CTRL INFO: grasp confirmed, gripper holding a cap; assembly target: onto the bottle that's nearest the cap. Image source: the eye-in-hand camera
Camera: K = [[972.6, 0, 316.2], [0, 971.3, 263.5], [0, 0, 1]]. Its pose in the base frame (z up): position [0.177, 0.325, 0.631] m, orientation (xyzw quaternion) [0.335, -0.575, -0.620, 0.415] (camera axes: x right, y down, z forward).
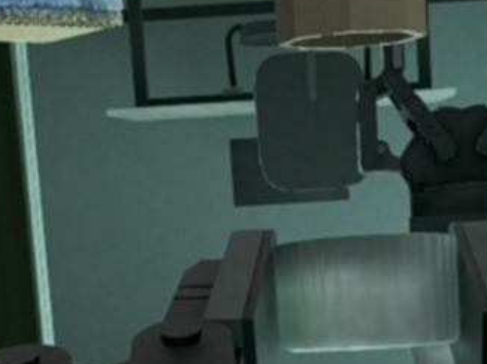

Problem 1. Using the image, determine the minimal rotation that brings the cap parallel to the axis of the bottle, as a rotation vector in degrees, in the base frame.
[-4, -9, 0]
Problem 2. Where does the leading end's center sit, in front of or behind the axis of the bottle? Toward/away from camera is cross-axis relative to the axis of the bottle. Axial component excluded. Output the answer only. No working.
In front
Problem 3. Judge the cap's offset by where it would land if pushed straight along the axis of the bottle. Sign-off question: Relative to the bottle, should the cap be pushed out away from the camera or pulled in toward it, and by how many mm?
Out away from the camera, 5.0 mm
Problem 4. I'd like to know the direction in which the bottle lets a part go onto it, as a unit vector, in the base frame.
[0.00, 0.00, -1.00]
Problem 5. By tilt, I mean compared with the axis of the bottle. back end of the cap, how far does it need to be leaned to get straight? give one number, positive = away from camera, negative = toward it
+10°
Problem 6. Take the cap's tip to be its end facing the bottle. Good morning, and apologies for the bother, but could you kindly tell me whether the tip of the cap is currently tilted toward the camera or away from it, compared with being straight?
Away
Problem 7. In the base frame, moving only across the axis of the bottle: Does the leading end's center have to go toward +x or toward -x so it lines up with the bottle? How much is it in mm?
-x, 4.5 mm
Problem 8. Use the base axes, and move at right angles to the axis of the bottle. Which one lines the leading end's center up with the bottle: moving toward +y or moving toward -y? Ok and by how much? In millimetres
+y, 2.2 mm
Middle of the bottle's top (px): (352, 40)
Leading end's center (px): (364, 242)
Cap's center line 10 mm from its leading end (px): (368, 305)
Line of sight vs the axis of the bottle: 84°
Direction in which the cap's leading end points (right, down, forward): [-0.05, -1.00, 0.06]
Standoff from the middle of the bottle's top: 31.7 mm
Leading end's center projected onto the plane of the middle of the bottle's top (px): (353, 37)
